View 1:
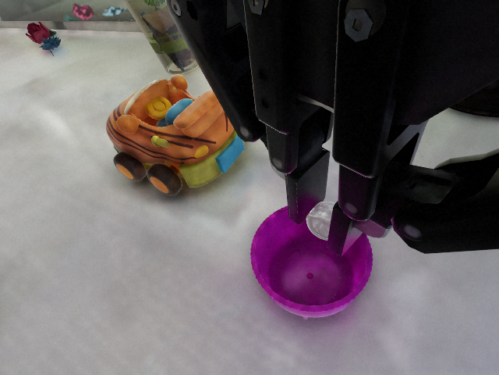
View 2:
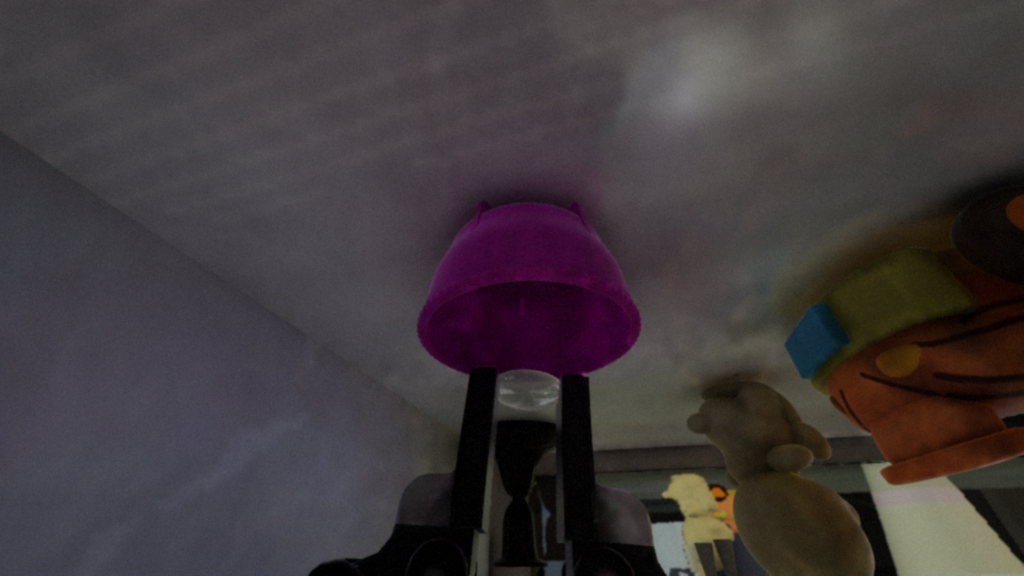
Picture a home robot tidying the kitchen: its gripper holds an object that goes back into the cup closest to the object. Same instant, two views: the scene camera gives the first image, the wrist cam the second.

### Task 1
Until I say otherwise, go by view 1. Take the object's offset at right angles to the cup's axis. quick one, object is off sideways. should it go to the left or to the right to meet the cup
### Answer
to the left

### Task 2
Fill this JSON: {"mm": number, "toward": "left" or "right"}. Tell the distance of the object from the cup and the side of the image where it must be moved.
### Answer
{"mm": 9.4, "toward": "left"}

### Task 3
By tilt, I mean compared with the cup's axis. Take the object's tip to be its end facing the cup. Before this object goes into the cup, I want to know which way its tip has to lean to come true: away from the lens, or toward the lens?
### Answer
Toward the lens
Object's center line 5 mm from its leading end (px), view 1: x=328, y=217
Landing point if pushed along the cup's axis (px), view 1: x=327, y=228
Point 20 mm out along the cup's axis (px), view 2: x=530, y=417
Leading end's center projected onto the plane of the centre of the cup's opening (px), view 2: x=527, y=365

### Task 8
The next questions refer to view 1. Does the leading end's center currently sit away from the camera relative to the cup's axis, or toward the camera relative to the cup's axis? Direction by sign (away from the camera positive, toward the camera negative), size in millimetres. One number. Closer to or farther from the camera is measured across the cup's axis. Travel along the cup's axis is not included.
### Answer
12.2

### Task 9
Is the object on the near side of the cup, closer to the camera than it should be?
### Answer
No
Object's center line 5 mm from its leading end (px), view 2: x=527, y=397
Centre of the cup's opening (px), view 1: x=308, y=248
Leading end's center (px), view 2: x=527, y=381
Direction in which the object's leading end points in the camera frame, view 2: [0.07, -0.80, 0.60]
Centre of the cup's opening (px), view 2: x=528, y=342
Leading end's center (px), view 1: x=327, y=222
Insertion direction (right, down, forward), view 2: [0.00, -0.81, 0.59]
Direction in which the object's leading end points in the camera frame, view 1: [0.15, 0.61, 0.77]
